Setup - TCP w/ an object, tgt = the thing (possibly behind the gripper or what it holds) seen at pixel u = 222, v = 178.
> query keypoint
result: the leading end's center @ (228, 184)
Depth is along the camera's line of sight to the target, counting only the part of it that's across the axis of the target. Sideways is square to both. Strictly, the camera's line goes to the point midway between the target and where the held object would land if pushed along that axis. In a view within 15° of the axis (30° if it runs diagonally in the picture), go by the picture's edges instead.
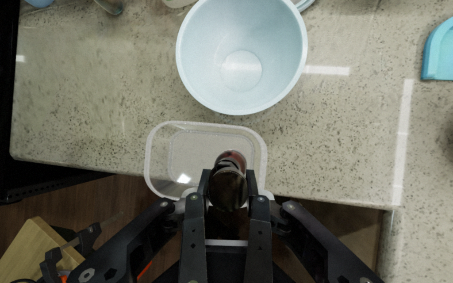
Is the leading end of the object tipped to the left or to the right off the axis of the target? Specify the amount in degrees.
left, 3 degrees

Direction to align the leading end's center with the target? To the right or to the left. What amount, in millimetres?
left, 8 mm

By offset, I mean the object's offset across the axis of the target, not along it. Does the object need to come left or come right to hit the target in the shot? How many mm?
Left, 8 mm

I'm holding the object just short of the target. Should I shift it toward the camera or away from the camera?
I should shift it toward the camera.

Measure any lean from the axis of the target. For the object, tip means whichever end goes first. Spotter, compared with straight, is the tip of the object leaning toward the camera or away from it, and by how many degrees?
Away from the camera, 4°

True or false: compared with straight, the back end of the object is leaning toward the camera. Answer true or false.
true

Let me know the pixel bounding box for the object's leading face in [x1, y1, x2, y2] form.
[211, 166, 246, 203]

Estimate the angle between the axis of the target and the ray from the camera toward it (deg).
15 degrees

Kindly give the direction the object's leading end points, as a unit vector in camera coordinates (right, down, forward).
[0.04, 0.03, 1.00]

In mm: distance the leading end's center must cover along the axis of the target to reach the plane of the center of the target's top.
Hard to tell from nearly end-on: probably 0 to 10 mm. A look from the side would settle it.

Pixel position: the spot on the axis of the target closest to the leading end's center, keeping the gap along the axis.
(222, 178)

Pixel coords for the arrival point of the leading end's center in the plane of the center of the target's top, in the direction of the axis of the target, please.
(229, 184)

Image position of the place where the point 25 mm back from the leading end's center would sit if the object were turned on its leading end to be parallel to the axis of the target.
(225, 192)
